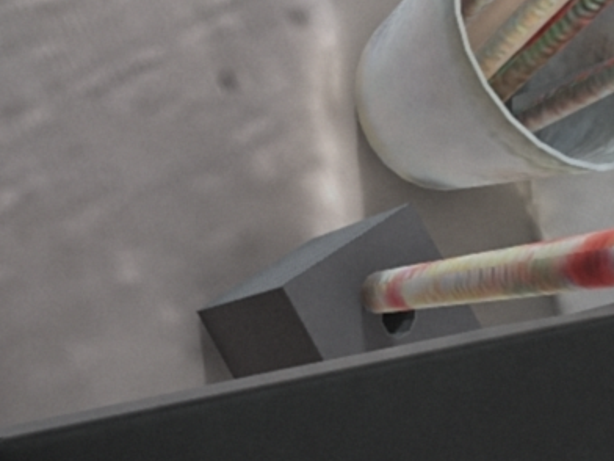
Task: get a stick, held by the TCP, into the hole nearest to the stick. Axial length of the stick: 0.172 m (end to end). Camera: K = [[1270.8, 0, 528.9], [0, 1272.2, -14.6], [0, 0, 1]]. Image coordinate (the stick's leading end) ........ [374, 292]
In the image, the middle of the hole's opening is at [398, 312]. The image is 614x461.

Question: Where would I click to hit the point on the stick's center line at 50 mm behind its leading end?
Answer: [535, 269]
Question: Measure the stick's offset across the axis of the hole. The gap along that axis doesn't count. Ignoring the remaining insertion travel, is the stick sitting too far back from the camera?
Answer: No.
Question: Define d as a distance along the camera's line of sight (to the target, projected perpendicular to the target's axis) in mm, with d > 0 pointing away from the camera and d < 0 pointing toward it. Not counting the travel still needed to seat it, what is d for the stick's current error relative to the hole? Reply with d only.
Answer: -3.4
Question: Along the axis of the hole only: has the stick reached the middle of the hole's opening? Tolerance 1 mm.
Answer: yes
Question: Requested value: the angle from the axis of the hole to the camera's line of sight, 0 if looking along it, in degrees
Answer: 24°
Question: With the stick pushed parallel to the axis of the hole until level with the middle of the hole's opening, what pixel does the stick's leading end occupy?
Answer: [372, 293]
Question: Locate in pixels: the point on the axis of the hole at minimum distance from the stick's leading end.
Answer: [400, 312]
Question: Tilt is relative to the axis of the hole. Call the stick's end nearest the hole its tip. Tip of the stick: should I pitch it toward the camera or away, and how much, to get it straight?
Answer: Toward, 2°
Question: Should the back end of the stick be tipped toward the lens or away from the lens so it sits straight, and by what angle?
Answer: Away from the lens, 2°
